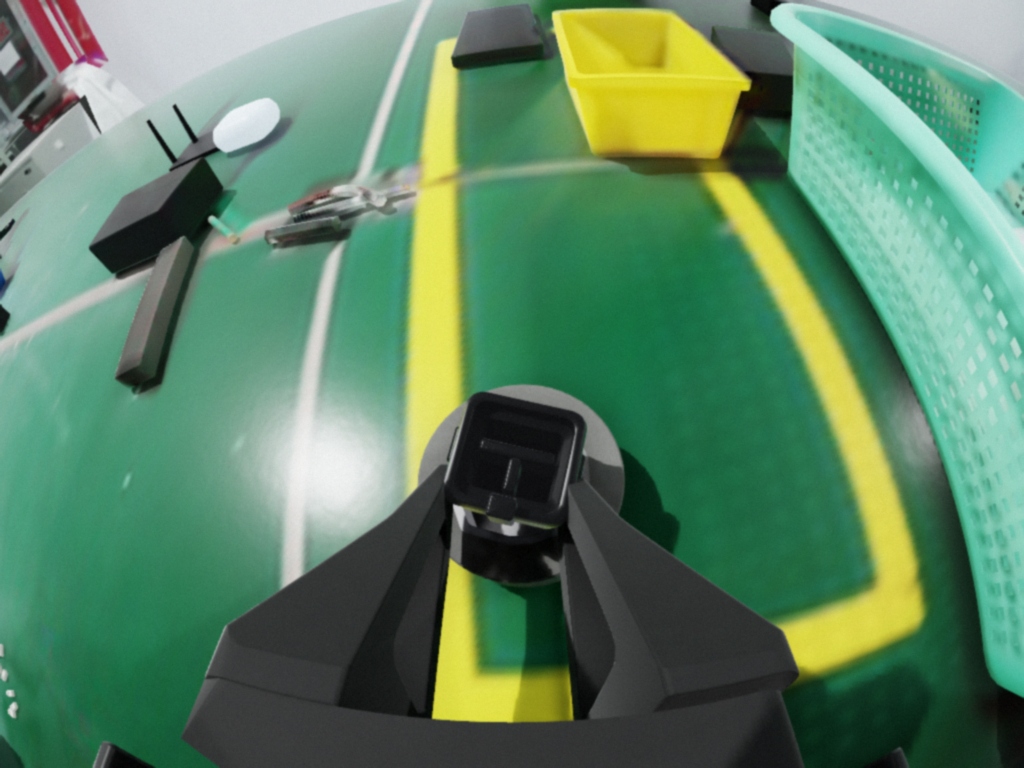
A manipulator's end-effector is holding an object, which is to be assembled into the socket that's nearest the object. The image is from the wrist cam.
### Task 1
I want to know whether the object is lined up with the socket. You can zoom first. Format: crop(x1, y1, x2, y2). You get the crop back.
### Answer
crop(430, 370, 660, 600)
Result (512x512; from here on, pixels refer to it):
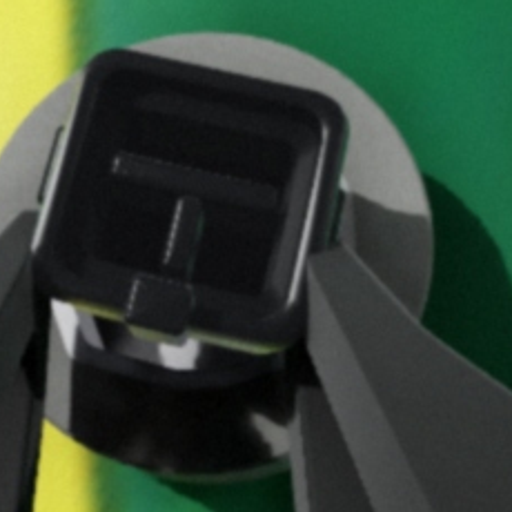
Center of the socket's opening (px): (197, 238)
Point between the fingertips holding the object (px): (168, 250)
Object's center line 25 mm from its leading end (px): (190, 186)
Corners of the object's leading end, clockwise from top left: (115, 117), (320, 163), (276, 359), (62, 307)
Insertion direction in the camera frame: [0.11, 0.47, 0.87]
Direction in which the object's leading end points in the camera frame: [0.02, 0.39, 0.92]
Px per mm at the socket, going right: 7.7
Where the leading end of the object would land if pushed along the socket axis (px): (196, 243)
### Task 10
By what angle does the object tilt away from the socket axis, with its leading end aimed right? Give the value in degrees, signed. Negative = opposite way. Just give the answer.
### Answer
-3
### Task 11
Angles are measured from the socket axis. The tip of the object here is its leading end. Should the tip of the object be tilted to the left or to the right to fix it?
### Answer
The tip should be tilted to the right.
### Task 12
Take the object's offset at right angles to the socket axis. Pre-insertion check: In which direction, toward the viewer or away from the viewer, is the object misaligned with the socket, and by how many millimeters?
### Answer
Toward the viewer, 0.6 mm
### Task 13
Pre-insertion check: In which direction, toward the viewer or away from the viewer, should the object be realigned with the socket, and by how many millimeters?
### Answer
Away from the viewer, 0.6 mm
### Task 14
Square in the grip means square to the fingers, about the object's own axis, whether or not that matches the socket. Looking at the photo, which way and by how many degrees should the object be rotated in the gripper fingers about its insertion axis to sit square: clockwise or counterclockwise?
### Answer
counterclockwise, 13°
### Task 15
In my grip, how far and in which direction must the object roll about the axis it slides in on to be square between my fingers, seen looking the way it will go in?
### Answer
13° counterclockwise
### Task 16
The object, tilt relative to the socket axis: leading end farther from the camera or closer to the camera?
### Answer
Farther
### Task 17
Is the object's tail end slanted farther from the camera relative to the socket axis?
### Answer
No
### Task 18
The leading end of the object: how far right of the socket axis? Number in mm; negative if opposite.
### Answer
-0.3
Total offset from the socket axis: 0.7 mm
